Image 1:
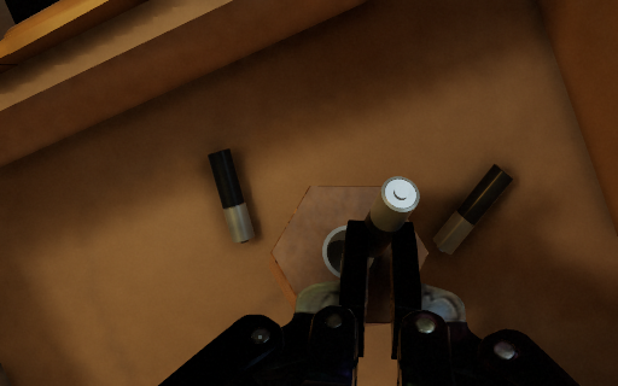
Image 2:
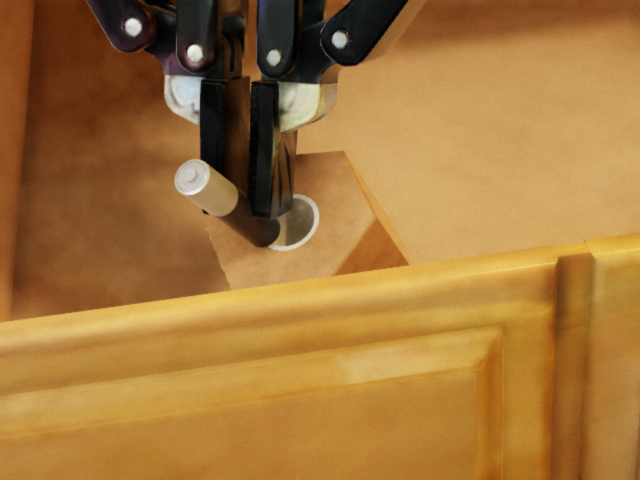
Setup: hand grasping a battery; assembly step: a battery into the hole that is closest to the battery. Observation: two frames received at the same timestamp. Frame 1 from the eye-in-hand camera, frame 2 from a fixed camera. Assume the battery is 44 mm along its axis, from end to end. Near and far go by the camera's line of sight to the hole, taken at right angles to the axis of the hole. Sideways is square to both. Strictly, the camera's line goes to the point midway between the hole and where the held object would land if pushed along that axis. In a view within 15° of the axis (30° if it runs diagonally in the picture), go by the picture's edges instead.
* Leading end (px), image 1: (370, 243)
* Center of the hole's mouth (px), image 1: (350, 252)
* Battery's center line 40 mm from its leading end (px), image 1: (398, 197)
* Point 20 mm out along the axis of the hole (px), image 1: (359, 243)
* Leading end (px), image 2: (264, 231)
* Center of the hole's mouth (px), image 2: (288, 222)
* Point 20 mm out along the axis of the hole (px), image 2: (260, 186)
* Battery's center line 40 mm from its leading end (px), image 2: (196, 179)
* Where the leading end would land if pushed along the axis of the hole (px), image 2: (265, 232)
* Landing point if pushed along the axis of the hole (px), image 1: (370, 243)
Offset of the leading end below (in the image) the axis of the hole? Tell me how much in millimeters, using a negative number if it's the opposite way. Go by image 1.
-3.1
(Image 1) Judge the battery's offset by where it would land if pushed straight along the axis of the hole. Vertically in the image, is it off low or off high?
High
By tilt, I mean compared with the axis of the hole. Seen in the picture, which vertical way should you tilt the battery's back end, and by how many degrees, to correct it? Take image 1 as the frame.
Down, 9°
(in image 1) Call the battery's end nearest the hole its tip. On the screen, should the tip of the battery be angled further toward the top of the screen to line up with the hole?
Yes
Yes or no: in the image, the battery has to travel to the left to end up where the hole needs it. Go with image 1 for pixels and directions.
Yes
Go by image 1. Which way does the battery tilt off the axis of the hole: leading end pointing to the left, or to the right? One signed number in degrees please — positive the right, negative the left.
-2
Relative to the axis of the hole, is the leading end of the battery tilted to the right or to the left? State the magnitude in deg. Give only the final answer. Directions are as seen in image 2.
Right, 7°
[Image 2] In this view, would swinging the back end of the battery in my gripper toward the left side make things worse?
Yes
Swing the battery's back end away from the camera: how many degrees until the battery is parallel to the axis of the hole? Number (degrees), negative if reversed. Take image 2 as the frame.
6
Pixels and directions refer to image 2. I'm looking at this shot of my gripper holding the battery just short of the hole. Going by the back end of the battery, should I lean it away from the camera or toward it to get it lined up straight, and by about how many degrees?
Away from the camera, 6°
